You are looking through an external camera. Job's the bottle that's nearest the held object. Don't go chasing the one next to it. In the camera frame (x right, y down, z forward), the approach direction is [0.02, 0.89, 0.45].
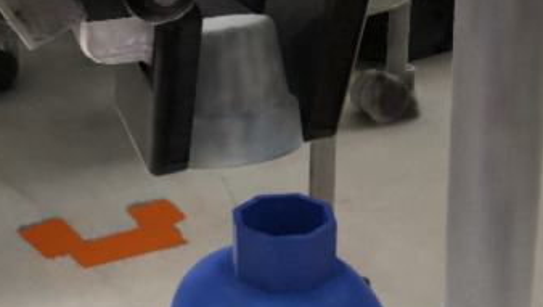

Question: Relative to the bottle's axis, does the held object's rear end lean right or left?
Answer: Left
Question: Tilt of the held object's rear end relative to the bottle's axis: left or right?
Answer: Left
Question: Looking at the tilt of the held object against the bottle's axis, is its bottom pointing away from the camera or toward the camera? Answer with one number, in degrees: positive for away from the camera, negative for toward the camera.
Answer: -13
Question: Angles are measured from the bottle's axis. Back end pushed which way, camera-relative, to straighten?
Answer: Toward the camera.
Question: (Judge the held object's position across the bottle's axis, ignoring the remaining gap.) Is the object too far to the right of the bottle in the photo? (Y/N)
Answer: N
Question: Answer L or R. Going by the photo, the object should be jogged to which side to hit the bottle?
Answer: R
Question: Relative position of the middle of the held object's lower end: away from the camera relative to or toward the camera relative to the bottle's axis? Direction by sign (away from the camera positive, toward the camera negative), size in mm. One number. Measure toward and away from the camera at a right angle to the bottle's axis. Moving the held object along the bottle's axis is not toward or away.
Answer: -2.8
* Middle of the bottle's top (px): [284, 215]
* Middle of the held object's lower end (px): [234, 153]
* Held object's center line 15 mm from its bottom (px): [223, 70]
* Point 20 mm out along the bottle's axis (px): [285, 115]
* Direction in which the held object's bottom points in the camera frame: [0.14, 0.96, 0.23]
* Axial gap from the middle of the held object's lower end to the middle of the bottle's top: 13.9 mm
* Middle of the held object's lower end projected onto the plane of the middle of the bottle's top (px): [235, 222]
